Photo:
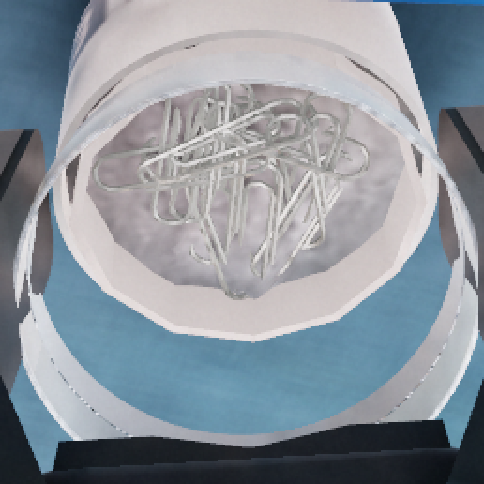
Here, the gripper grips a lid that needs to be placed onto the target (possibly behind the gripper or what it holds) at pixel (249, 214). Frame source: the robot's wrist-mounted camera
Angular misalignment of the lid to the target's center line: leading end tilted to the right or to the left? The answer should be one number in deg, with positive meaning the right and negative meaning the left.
0
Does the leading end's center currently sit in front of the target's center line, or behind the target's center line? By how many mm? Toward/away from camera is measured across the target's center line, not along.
0 mm
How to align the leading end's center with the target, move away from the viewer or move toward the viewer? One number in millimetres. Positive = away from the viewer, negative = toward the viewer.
0
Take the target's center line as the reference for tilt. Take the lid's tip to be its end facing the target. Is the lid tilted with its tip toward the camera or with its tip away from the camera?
It's tilted 15° with its tip away from the camera.
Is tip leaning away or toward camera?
away
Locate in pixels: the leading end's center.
(246, 252)
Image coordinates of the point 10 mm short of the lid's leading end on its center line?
(248, 289)
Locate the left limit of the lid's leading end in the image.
(36, 268)
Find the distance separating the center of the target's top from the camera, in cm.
15.6 cm
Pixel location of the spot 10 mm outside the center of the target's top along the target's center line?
(253, 264)
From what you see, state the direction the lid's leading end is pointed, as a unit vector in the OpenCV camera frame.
[-0.04, -0.24, 0.97]
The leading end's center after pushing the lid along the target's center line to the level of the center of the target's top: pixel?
(243, 214)
